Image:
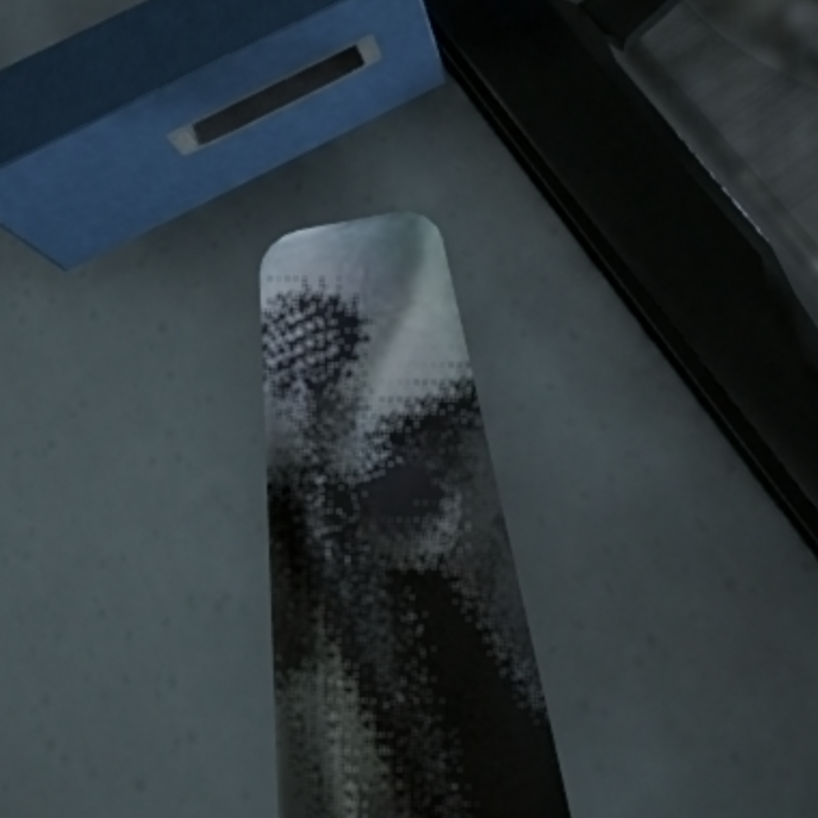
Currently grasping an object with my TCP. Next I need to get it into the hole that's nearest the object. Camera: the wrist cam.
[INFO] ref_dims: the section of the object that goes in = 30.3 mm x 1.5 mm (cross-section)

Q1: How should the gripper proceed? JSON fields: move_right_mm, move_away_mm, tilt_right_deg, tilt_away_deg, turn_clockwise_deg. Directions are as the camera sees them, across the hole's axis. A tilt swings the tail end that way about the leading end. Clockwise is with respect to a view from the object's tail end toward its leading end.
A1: {"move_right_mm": -2.1, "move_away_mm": -0.2, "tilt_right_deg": 14, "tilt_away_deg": 3, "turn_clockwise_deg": -8}

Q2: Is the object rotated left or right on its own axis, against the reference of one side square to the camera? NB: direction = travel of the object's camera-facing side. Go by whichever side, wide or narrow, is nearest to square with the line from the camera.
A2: Left

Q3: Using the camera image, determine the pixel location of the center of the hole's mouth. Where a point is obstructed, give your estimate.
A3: (277, 96)

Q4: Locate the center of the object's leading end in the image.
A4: (347, 223)

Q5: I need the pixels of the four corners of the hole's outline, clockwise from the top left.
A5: (184, 128), (356, 43), (366, 65), (200, 147)

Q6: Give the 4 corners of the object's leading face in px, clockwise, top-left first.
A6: (275, 234), (418, 207), (418, 211), (277, 238)

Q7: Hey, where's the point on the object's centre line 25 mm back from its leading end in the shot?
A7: (365, 362)

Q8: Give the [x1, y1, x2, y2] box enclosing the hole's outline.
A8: [184, 43, 366, 147]

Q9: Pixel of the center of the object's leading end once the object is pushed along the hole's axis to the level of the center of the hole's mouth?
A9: (288, 92)

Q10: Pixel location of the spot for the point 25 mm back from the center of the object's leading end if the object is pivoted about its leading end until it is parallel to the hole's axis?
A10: (405, 351)
